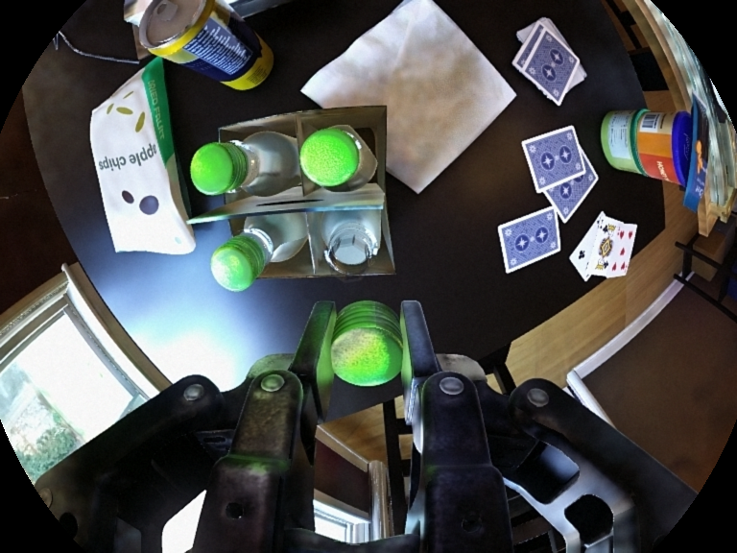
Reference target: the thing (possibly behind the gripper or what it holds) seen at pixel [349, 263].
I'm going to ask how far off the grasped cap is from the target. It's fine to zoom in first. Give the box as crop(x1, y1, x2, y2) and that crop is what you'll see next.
crop(260, 190, 460, 390)
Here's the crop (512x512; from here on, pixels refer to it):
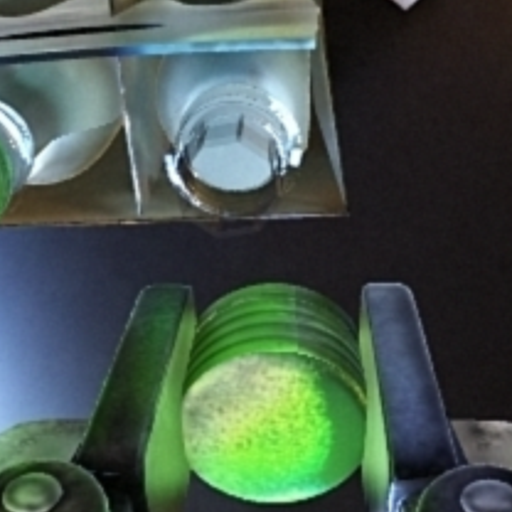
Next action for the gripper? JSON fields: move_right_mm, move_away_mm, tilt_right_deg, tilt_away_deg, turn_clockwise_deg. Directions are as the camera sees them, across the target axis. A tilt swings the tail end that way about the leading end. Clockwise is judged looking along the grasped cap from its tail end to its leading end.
{"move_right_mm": -8.5, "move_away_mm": -12.7, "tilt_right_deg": 1, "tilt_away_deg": 2, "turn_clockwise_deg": 0}
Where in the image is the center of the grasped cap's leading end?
(274, 360)
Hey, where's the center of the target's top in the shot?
(228, 188)
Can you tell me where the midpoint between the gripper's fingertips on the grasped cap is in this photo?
(277, 343)
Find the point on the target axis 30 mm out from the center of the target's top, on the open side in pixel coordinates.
(219, 264)
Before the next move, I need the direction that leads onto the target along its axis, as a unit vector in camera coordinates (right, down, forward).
[-0.02, -0.41, 0.91]
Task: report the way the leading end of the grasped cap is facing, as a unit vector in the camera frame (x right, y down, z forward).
[0.00, -0.38, 0.93]
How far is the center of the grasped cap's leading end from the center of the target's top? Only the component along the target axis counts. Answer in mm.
35.1 mm
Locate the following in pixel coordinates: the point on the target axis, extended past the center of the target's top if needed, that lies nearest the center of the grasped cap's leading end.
(217, 281)
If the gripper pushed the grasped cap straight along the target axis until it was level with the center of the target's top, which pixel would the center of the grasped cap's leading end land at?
(271, 252)
